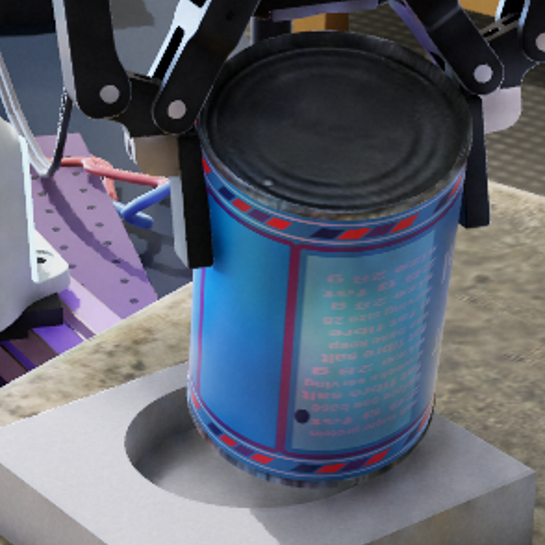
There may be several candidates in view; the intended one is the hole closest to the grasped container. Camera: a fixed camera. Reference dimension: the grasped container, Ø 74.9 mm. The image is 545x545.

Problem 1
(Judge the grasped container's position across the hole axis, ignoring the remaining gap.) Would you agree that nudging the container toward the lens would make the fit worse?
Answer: No
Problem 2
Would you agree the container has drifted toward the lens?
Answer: No
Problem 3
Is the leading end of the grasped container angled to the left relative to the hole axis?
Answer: yes
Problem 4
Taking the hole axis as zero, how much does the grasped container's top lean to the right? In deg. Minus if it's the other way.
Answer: 3.0
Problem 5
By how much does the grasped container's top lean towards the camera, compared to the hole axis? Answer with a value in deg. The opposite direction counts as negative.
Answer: 18.8
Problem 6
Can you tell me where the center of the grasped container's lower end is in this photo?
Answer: (310, 394)
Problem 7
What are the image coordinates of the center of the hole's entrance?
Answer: (256, 439)
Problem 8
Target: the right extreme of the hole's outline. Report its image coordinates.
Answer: (388, 439)
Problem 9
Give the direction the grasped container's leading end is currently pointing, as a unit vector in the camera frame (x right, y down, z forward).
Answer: [-0.05, 0.71, 0.70]
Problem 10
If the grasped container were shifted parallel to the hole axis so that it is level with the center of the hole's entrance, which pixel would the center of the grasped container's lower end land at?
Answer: (310, 431)
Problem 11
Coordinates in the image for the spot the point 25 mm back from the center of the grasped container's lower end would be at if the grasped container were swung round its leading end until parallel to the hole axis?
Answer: (311, 320)
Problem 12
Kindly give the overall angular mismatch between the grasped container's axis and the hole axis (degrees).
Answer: 19.0
